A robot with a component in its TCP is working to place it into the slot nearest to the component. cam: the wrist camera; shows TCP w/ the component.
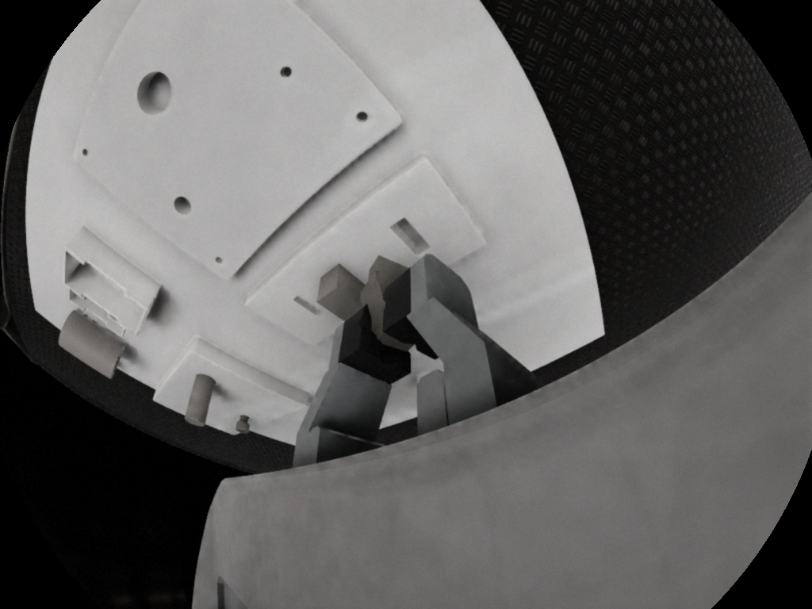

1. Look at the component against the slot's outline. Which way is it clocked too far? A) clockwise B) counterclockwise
B
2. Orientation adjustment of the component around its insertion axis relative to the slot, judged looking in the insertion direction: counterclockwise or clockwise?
clockwise
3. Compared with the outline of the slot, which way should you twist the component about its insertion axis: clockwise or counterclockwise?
Twist it clockwise.
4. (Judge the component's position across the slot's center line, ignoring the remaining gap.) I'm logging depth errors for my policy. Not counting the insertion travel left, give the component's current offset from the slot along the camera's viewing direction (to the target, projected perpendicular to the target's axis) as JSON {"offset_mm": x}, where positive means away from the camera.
{"offset_mm": -8.7}
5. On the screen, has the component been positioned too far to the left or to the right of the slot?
It has been positioned too far to the left.
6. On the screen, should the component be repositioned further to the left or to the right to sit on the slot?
It should be repositioned further to the right.
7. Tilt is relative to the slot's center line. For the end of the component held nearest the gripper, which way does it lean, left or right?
left
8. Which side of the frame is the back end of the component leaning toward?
Left
